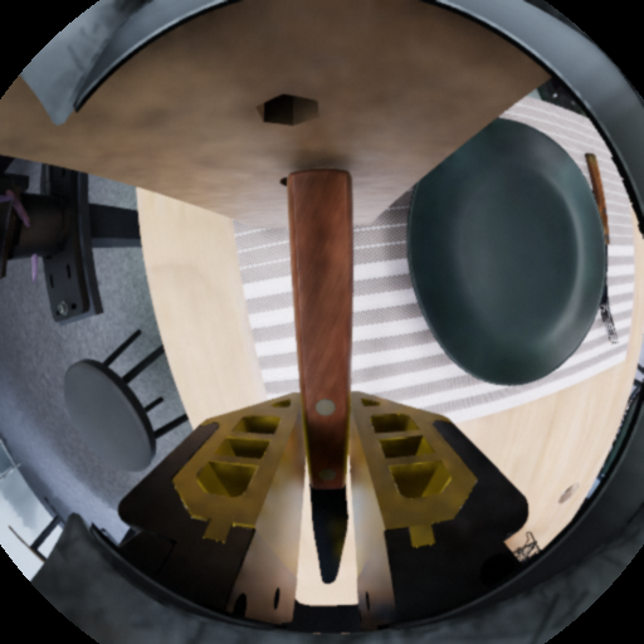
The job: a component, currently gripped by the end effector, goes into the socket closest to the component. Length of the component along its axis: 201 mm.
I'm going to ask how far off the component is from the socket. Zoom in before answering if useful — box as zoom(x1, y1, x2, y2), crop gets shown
zoom(150, 80, 450, 380)
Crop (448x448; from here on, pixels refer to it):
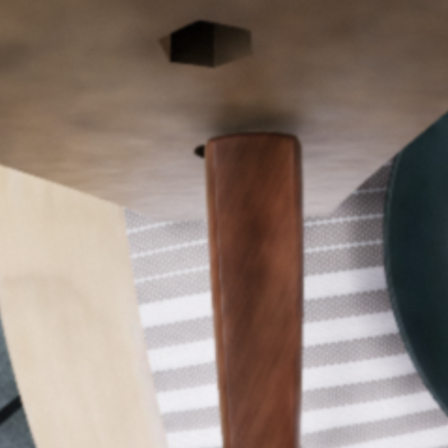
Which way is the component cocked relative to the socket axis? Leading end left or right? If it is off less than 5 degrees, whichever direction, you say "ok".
ok
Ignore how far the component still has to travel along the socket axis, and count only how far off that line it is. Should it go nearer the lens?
No
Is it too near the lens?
Yes
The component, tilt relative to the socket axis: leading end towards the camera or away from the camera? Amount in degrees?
0 degrees
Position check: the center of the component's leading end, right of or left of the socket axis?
right
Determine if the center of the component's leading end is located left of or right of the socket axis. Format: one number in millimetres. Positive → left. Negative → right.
-2.8
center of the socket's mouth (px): (237, 150)
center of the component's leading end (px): (252, 133)
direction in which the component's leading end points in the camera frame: [-0.03, -0.97, -0.23]
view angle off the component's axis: 71 degrees
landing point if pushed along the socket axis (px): (252, 130)
